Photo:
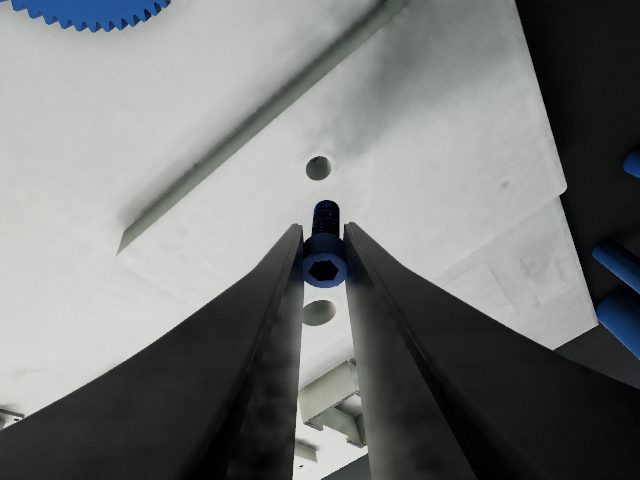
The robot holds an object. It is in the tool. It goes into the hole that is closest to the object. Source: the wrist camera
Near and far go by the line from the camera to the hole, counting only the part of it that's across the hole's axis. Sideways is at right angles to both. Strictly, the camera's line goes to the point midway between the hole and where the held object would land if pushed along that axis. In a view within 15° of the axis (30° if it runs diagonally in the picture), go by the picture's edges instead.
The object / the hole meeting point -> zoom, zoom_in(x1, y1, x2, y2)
zoom_in(280, 150, 430, 300)
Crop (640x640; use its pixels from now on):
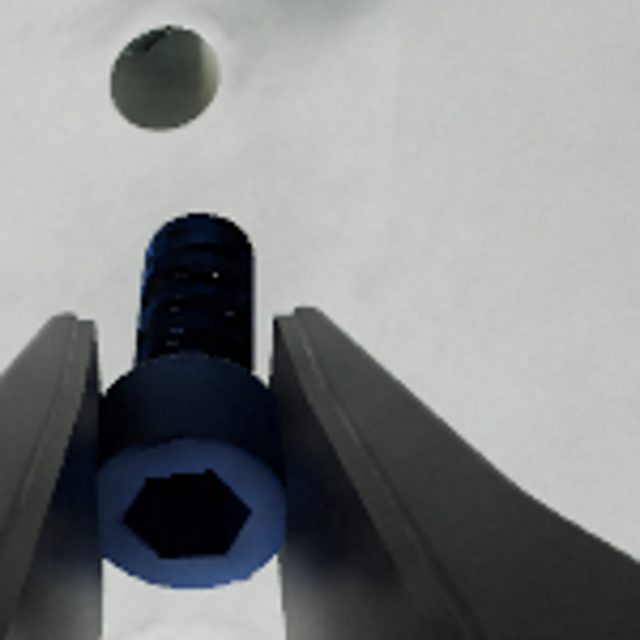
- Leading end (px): (199, 256)
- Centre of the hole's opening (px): (166, 80)
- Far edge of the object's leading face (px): (218, 300)
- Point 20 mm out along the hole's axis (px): (229, 208)
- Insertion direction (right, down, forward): [-0.22, -0.60, 0.77]
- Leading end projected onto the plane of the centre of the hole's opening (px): (151, 148)
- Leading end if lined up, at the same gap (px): (217, 184)
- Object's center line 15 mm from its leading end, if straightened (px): (253, 377)
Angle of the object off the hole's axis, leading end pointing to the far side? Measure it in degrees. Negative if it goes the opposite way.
6.2
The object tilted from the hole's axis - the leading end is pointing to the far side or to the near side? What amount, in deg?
6.2° to the far side
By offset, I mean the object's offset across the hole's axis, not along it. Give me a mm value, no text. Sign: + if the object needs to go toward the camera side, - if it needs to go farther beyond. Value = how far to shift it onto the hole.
5.1
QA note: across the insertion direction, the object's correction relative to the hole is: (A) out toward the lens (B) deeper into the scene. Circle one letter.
A
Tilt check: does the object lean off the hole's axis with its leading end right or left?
Right
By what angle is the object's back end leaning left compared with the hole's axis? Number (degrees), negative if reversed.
14.0
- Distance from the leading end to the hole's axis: 6.1 mm
